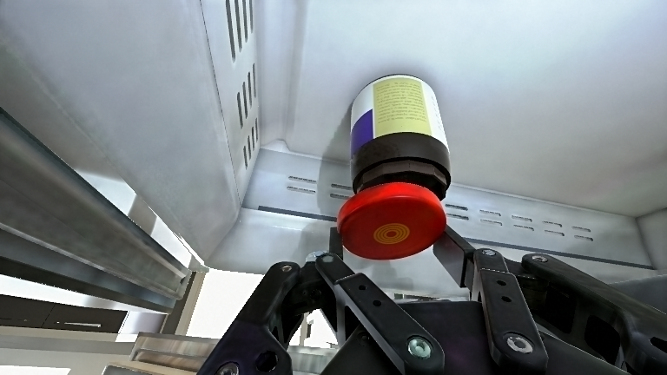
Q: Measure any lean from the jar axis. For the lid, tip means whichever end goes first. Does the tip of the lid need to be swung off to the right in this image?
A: Yes.
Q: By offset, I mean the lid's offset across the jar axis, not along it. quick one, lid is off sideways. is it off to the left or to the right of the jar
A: to the left
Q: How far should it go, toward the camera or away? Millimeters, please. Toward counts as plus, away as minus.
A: -2.5 mm
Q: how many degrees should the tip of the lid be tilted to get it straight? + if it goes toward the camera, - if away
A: +12°
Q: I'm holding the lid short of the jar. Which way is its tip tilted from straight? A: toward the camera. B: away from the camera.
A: B
